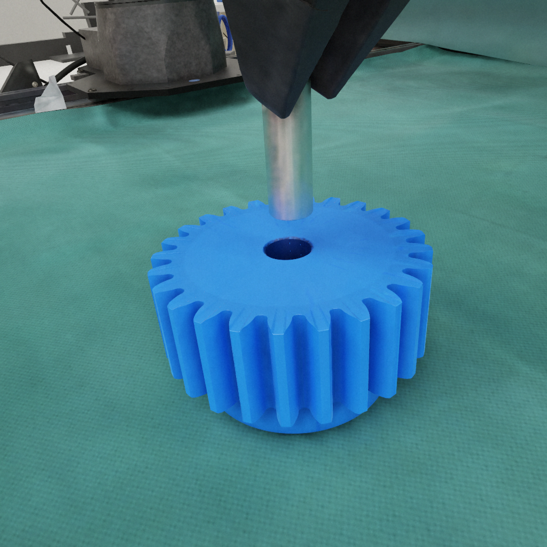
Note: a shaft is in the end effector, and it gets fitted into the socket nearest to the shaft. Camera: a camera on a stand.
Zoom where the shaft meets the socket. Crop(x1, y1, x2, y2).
crop(160, 100, 400, 340)
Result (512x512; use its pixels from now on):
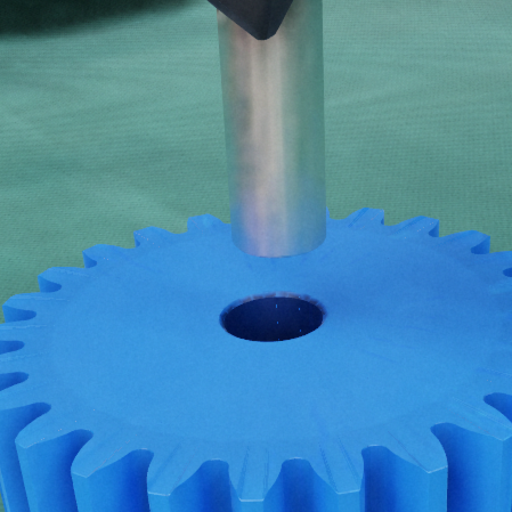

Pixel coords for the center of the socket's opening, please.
(272, 315)

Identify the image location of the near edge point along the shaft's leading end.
(280, 259)

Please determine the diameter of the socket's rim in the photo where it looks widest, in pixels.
100

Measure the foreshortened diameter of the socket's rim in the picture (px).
46

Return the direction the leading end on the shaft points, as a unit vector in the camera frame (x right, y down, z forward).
[0.06, 0.86, 0.52]

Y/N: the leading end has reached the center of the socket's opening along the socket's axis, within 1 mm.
No

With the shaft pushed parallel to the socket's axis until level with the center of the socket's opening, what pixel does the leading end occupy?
(284, 327)

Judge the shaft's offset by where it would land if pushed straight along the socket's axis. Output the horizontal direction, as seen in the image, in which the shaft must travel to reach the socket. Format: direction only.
left

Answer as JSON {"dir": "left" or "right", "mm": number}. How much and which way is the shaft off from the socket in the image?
{"dir": "right", "mm": 1.5}

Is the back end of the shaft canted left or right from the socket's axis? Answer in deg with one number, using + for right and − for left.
1.0

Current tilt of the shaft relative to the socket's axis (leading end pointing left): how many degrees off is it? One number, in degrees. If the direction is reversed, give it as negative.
1.0

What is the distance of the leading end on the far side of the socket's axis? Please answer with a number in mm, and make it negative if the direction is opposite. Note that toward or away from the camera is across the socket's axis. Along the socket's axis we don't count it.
-3.7

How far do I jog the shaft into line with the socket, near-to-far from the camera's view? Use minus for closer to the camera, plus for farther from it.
+3.7 mm
